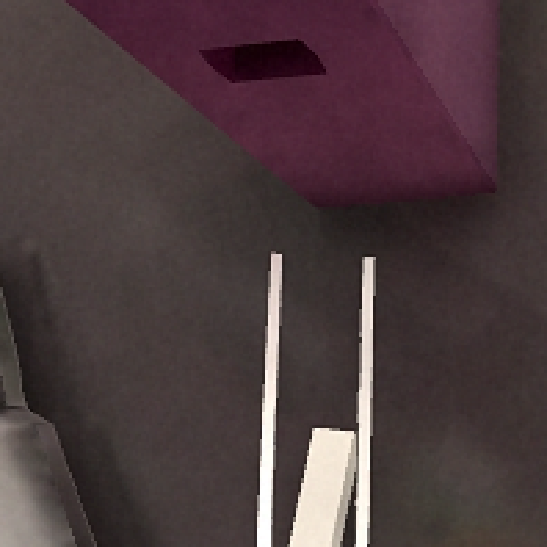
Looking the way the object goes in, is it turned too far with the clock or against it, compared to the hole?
With it

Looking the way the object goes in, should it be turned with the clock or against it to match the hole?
Against it

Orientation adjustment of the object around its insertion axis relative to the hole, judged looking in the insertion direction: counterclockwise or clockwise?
counterclockwise

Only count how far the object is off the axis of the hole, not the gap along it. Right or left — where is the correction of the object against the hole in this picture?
Left

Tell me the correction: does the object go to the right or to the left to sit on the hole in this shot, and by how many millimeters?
To the left, 5.8 millimeters

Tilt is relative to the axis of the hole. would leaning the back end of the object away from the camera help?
yes

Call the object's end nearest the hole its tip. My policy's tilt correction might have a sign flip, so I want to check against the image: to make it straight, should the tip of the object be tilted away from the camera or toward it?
The tip should be tilted toward the camera.
